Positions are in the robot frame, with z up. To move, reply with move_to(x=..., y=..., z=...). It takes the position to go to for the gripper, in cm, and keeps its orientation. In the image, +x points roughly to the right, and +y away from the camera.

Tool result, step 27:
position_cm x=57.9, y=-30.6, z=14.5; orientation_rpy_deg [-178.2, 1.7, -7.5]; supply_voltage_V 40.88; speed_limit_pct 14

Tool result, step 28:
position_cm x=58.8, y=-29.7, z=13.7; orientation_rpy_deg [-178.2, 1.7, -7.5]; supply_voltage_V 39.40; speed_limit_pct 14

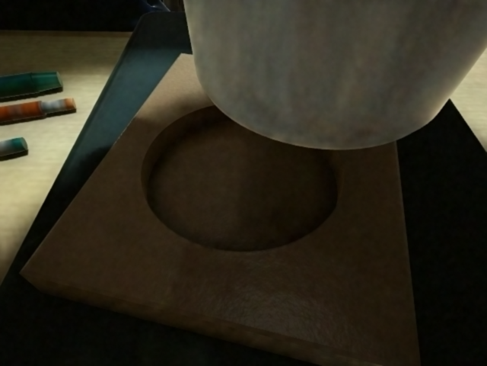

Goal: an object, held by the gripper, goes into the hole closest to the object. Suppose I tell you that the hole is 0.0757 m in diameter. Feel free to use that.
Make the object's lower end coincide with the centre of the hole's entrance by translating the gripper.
move_to(x=56.6, y=-30.2, z=10.3)
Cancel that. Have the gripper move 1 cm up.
move_to(x=58.8, y=-29.7, z=14.7)
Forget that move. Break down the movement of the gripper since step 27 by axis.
x=0.9, y=0.9, z=-0.8
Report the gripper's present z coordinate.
13.7 cm
